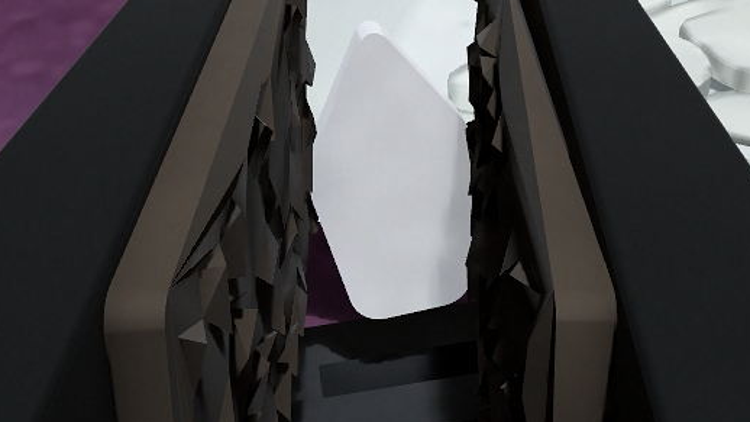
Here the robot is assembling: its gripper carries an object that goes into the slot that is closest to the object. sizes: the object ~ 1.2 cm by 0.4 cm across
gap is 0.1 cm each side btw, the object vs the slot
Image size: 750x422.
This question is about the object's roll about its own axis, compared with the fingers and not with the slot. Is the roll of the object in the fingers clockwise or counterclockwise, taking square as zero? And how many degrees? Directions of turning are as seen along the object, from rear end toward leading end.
8° counterclockwise

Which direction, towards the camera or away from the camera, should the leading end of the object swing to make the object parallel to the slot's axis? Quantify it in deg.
6° towards
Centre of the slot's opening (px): (412, 366)
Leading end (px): (410, 301)
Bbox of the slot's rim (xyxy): [318, 336, 511, 398]
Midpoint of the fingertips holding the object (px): (391, 88)
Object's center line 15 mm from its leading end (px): (385, 112)
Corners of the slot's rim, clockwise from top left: (318, 365), (496, 336), (511, 367), (321, 398)
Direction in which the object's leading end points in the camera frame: [0.12, 0.94, 0.31]
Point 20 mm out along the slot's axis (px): (379, 108)
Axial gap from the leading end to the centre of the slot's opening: 0.5 cm
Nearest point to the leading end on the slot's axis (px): (404, 304)
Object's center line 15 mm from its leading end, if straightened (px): (385, 106)
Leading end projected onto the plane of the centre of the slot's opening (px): (417, 363)
